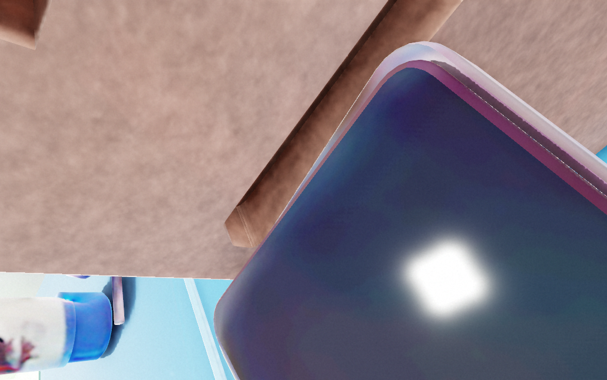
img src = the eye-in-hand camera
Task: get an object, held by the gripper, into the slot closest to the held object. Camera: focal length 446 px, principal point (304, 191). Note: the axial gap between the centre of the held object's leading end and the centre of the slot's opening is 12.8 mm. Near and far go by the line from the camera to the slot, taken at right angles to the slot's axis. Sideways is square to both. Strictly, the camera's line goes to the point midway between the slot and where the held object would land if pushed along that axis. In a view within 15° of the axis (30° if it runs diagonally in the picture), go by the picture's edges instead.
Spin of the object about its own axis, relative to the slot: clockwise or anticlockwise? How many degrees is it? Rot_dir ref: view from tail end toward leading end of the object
2 deg anticlockwise

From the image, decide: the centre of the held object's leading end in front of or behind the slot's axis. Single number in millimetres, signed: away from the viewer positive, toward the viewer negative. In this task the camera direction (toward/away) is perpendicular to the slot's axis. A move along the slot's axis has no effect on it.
0

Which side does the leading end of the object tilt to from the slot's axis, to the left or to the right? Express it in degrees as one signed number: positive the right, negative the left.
-8

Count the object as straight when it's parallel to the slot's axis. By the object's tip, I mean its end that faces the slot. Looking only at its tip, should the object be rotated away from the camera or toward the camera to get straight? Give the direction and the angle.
Away from the camera, 5°

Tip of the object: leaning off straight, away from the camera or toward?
Toward

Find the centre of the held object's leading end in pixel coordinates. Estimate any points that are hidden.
(291, 201)

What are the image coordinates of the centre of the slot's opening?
(330, 122)

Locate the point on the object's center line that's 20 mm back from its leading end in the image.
(349, 279)

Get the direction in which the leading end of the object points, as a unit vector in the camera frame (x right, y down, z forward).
[-0.53, -0.68, 0.51]

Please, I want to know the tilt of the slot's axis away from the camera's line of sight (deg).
48

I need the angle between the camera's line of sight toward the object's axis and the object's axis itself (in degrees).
59

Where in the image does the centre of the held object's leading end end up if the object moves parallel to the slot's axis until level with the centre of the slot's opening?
(270, 158)

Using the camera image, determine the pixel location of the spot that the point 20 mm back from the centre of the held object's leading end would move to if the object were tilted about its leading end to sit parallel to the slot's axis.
(333, 286)
